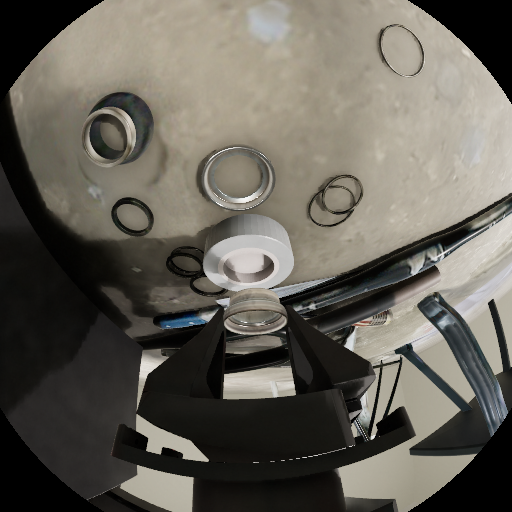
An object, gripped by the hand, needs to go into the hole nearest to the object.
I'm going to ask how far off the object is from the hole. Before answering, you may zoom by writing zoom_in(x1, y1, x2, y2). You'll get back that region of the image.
zoom_in(170, 220, 310, 360)
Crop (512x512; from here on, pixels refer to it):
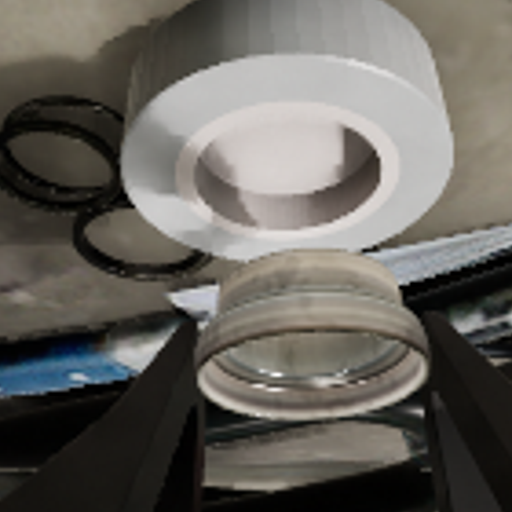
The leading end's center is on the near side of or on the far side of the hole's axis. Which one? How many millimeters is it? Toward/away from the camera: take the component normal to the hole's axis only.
near side, 5 mm
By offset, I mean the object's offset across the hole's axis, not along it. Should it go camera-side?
No.
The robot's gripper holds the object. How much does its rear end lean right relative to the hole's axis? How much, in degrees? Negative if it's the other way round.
-0.6
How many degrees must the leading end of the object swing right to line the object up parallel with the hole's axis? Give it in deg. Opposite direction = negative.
-0.6
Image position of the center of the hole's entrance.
(288, 178)
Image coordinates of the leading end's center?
(308, 295)
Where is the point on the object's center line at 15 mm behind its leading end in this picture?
(312, 368)
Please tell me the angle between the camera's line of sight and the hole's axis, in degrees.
52.6°
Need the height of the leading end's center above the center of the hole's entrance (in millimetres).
31 mm
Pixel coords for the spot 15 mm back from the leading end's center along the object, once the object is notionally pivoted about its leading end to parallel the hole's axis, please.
(313, 368)
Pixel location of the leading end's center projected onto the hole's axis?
(295, 308)
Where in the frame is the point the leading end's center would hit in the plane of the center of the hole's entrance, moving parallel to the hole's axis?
(299, 163)
